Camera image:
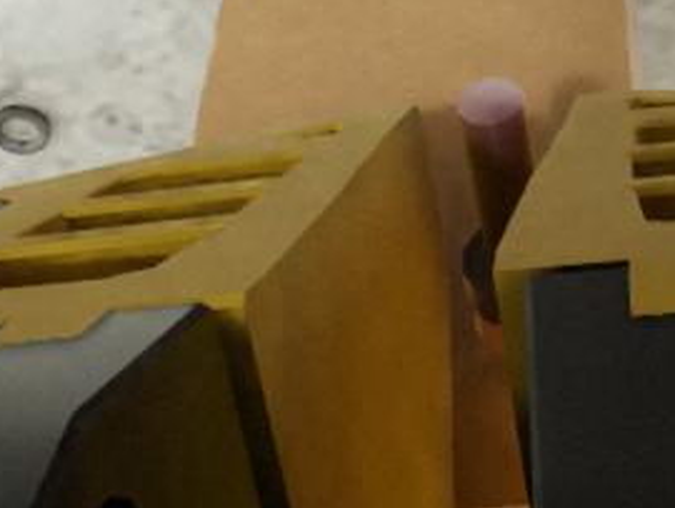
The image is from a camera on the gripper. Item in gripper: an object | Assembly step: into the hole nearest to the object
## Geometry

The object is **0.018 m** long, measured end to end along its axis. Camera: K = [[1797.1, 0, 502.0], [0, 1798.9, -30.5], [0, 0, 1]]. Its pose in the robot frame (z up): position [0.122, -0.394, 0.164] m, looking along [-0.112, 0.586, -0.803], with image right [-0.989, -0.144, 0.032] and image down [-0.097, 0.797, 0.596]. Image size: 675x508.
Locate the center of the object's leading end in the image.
[524, 284]
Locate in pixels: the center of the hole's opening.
[537, 309]
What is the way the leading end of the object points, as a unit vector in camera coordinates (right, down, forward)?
[0.14, 0.76, 0.63]
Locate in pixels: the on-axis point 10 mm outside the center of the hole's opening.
[516, 211]
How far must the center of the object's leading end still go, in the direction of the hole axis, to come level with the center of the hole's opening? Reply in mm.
2.7 mm
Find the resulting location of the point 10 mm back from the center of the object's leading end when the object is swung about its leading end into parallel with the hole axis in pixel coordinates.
[503, 183]
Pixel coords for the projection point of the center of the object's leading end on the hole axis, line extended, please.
[531, 283]
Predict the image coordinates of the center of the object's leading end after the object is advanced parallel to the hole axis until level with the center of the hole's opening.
[529, 309]
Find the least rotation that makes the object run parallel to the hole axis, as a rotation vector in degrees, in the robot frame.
[2, 1, 0]
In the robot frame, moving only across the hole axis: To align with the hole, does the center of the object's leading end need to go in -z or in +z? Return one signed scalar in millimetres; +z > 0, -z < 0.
+0.1
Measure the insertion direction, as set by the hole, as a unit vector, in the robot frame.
[-0.29, 0.96, 0.00]
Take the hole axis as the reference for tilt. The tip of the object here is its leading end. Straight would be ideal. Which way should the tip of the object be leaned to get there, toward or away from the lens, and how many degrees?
Toward the lens, 3°
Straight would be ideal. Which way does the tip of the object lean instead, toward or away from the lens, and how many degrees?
Away from the lens, 3°
